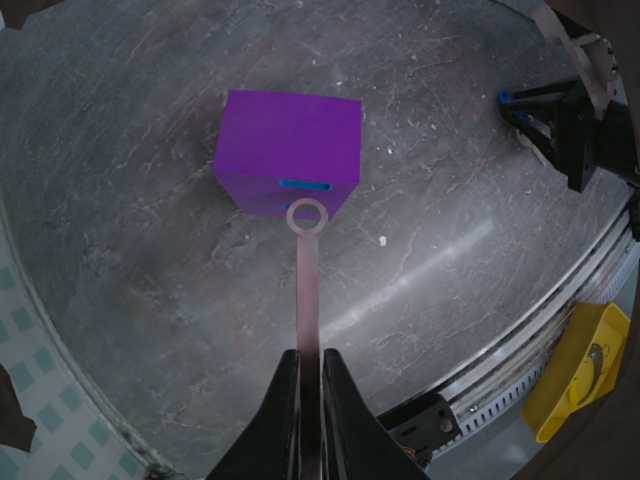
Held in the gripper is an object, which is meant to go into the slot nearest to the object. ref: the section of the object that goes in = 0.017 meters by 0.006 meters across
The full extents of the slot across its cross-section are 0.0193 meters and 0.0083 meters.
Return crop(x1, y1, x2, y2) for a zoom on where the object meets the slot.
crop(150, 140, 390, 380)
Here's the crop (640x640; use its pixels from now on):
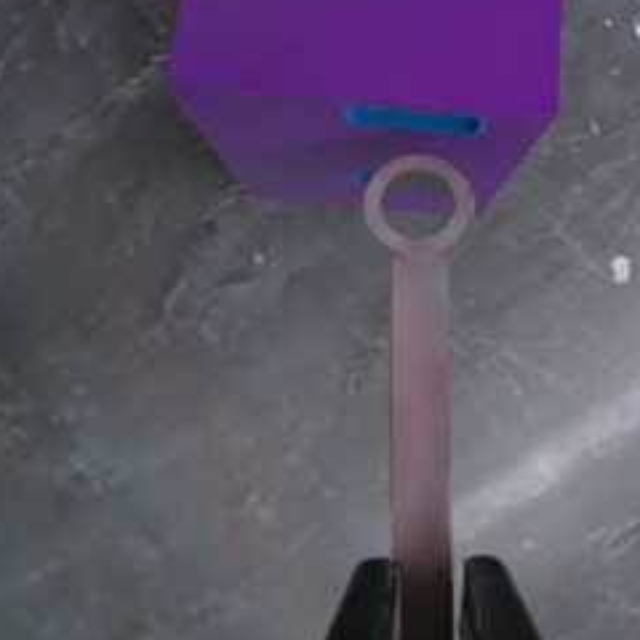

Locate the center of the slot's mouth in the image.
x=415, y=120

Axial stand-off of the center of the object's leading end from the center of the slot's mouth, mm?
5.4 mm

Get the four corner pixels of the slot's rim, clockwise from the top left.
x=352, y=106, x=482, y=118, x=474, y=134, x=353, y=123

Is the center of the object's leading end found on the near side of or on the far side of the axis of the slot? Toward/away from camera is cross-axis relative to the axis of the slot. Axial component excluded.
Far side

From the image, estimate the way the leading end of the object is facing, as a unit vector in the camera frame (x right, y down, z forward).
[-0.02, -0.95, 0.30]

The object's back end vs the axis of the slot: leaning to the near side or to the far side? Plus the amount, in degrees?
Near side, 10.9°

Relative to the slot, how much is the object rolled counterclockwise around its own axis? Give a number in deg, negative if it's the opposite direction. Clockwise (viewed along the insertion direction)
3.7

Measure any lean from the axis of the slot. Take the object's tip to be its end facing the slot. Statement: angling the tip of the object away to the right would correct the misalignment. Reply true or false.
true

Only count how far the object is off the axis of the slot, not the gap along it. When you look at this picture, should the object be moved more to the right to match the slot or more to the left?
left

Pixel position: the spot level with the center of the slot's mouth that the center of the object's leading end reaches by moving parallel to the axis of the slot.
x=420, y=127

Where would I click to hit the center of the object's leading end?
x=417, y=160

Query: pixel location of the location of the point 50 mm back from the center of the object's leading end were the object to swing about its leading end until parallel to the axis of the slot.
x=393, y=486
